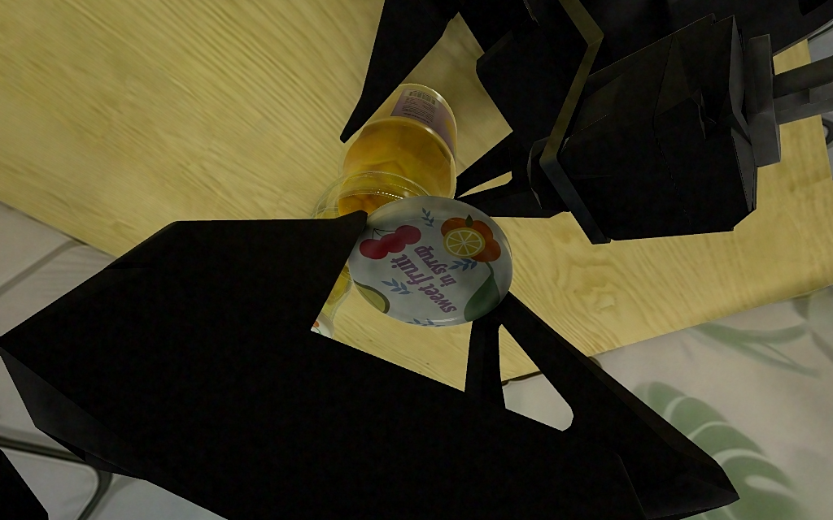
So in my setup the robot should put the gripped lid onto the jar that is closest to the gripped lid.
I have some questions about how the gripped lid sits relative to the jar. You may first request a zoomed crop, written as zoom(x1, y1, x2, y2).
zoom(250, 80, 620, 450)
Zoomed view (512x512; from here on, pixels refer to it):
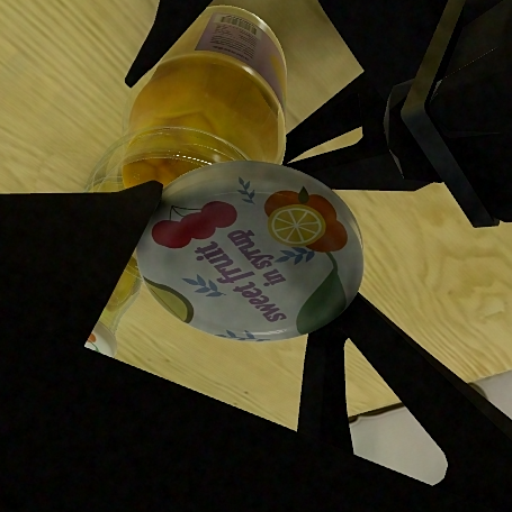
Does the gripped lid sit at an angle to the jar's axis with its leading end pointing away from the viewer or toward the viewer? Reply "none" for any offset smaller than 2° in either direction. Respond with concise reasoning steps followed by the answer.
If it were straight, the gripped lid would be seen about 44° from end-on
It's seen about 43° from end-on
Its tail end leans 44 - 43 = 1° toward the viewer, so its leading end points away from the viewer
=> none
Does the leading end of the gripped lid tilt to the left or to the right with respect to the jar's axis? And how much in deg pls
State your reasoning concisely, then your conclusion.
Leading end at (249, 255)
10 mm back along its center line: (245, 281)
If it were straight, that would be at (246, 282)
The difference has a component of 0.6 px to the left
At about 3.9 px/mm, that's 0.6 / 3.9 = 0.2 mm
Its tail end leans asin(0.2 / 10) = 1° that way, so its leading end points to the right
=> Right, 1°
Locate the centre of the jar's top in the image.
(175, 232)
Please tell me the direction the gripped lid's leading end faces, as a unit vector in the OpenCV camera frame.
[0.11, -0.67, 0.73]
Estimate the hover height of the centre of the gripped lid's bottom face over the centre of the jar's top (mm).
6.7 mm
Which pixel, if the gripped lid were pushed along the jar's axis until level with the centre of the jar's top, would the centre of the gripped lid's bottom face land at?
(250, 239)
